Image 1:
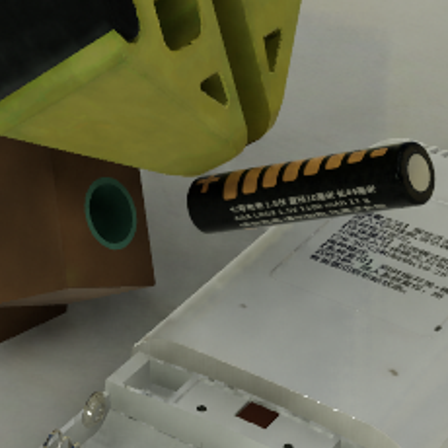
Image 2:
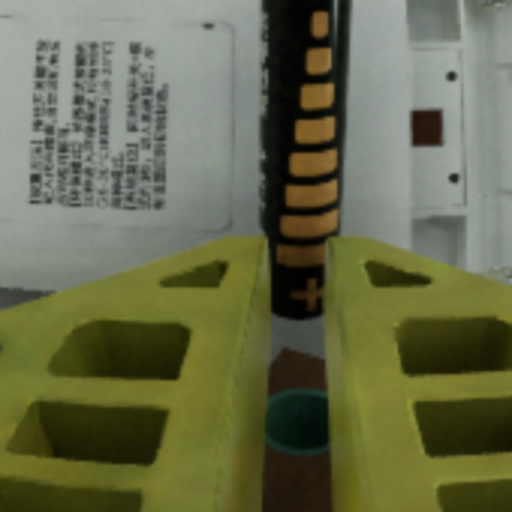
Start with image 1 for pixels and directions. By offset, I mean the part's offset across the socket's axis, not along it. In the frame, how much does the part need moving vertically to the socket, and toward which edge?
2.6 mm, toward the top edge

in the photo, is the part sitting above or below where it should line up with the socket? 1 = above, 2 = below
2

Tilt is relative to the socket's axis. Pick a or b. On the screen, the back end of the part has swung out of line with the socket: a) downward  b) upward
a

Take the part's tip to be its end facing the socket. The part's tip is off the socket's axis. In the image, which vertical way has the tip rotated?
Up

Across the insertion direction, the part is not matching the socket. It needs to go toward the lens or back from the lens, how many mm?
Toward the lens, 1.6 mm.

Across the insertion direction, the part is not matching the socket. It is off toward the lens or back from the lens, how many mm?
Back from the lens, 1.6 mm.

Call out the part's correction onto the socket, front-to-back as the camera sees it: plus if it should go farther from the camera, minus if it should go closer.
-1.6 mm
